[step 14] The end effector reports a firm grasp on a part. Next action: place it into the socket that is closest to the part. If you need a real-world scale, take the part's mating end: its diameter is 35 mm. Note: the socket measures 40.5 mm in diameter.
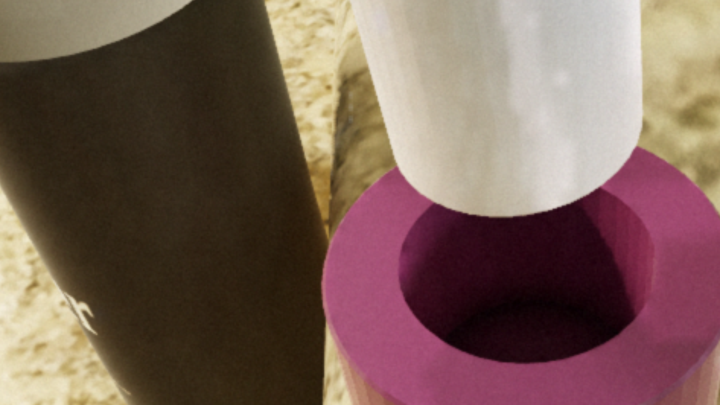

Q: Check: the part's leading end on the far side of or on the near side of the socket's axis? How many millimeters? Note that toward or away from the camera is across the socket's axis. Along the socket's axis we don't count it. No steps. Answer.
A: Far side, 1 mm
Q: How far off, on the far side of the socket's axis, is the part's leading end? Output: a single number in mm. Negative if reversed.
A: 1
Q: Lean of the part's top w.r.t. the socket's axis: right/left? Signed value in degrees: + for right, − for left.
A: -5
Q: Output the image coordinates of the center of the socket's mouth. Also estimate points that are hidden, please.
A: [525, 260]
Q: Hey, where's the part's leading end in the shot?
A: [516, 131]
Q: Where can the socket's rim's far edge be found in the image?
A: [520, 170]
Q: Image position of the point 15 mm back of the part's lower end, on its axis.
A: [501, 44]
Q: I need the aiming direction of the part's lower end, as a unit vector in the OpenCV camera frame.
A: [0.16, 0.62, 0.77]
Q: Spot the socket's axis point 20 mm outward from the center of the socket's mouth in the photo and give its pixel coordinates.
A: [520, 166]
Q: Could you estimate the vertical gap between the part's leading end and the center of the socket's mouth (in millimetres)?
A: 26 mm
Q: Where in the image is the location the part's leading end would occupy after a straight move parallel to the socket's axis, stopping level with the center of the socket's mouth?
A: [524, 257]
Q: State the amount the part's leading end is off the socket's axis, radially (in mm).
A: 1 mm
